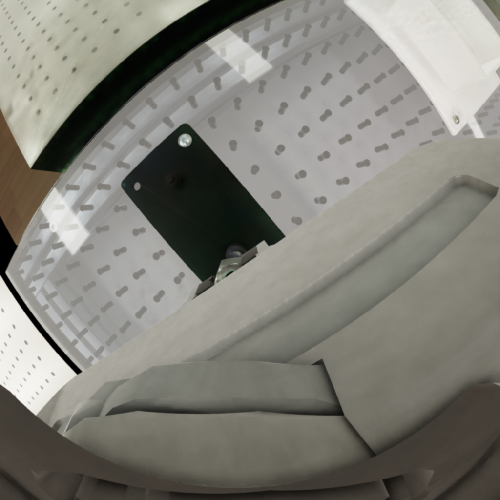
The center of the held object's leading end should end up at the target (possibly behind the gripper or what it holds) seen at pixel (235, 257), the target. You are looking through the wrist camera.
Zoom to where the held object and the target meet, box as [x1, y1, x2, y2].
[180, 210, 280, 310]
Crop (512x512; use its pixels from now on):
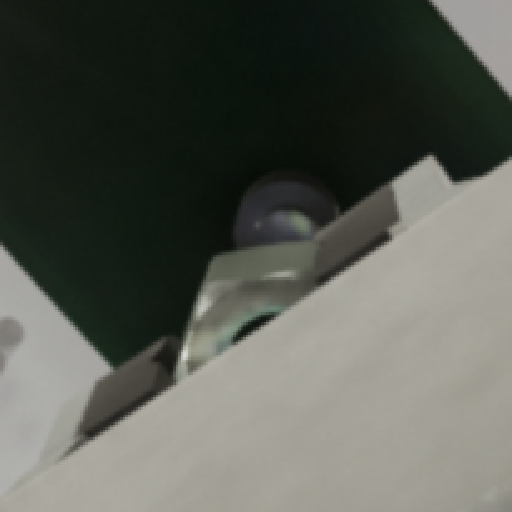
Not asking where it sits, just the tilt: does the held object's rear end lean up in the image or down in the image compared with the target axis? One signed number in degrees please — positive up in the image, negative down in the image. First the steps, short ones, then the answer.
Leading end at (280, 328)
10 mm back along its center line: (279, 364)
If it were straight, that would be at (278, 355)
The difference has a component of 8.3 px down in the image
At about 9.62 px/mm, that's 8.3 / 9.62 = 0.9 mm
Its rear end leans asin(0.9 / 10) = 5° that way, so its leading end points up in the image
=> -5
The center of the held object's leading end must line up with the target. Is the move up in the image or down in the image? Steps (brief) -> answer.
Leading end at (280, 328), target at (286, 241)
Gap along the axis ≈ 33.3 mm
Pushed straight on, it lands at (286, 258)
Its miss has a component of 17.2 px down in the image
Scale that way ≈ 7.42 px/mm
Offset = 17.2 / 7.42 = 2.3 mm
=> Up
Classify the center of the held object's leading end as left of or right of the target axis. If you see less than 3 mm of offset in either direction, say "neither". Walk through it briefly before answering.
Leading end at (280, 328), target at (286, 241)
Gap along the axis ≈ 33.3 mm
Pushed straight on, it lands at (286, 258)
Its miss has a component of 0.1 px right
Scale that way ≈ 7.63 px/mm
Offset = 0.1 / 7.63 = 0.0 mm
=> neither
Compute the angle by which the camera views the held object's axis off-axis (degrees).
21°
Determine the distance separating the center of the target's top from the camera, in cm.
16.8 cm
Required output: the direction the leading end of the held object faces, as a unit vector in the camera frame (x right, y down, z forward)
[-0.04, -0.27, 0.96]
